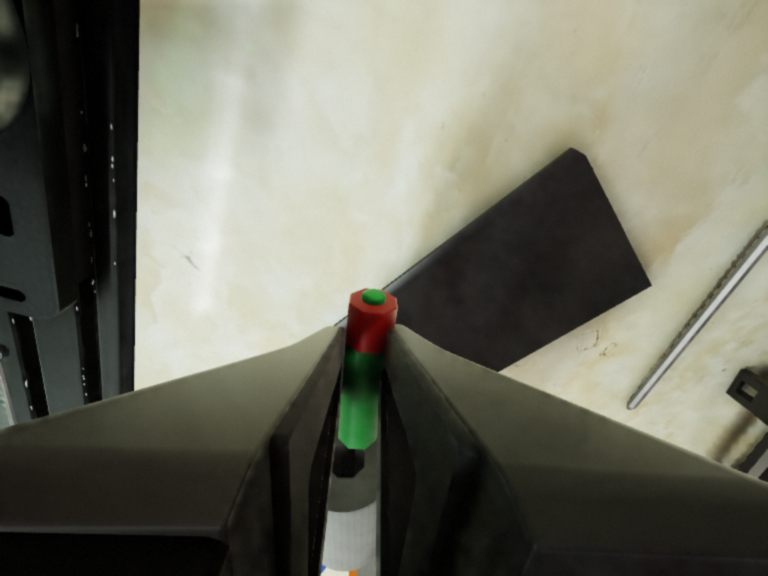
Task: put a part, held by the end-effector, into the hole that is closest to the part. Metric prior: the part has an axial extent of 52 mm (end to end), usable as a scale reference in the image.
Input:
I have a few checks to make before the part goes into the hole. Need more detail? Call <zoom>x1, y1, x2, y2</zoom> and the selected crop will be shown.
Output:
<zoom>250, 290, 460, 500</zoom>
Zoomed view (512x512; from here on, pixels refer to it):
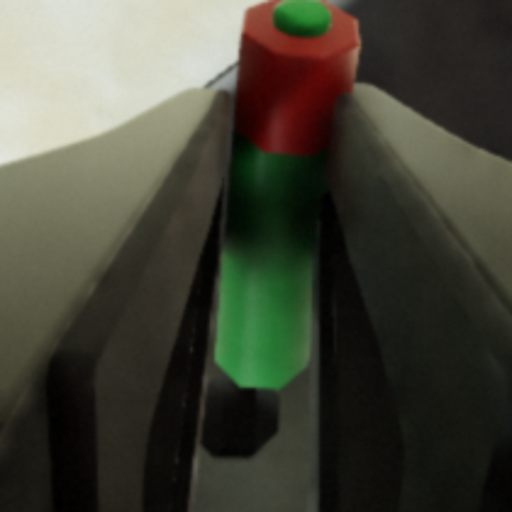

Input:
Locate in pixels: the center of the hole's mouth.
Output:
(235, 413)

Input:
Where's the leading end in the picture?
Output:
(261, 349)

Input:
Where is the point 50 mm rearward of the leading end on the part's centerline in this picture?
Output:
(301, 24)

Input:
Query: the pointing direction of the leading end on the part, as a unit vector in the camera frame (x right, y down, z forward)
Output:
[-0.12, 0.87, 0.47]

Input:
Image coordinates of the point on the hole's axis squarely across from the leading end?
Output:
(232, 325)

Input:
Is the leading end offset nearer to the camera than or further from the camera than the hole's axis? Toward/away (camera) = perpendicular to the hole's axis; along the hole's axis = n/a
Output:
Nearer

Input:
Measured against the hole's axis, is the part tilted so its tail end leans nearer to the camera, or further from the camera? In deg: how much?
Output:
Further, 1°

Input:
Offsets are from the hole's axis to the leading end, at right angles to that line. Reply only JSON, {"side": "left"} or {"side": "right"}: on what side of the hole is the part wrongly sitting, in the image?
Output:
{"side": "right"}

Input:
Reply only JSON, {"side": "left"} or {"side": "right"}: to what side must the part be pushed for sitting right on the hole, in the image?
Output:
{"side": "left"}
